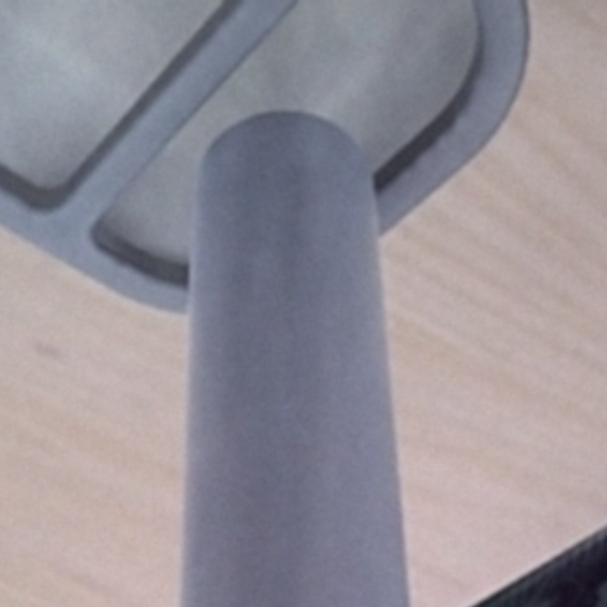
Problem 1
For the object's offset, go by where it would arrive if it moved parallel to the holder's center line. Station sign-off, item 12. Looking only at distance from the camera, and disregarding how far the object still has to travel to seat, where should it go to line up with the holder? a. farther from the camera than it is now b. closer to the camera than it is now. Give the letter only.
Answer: b
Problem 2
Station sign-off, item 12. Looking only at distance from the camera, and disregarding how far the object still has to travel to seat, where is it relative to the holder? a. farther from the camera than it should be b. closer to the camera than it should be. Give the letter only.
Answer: a
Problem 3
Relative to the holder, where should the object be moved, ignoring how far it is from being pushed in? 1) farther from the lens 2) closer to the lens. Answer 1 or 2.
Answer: 2
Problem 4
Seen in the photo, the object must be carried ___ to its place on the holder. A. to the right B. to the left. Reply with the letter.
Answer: A
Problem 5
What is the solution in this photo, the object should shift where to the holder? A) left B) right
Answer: B
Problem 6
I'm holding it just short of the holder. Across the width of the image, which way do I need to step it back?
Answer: To the right.
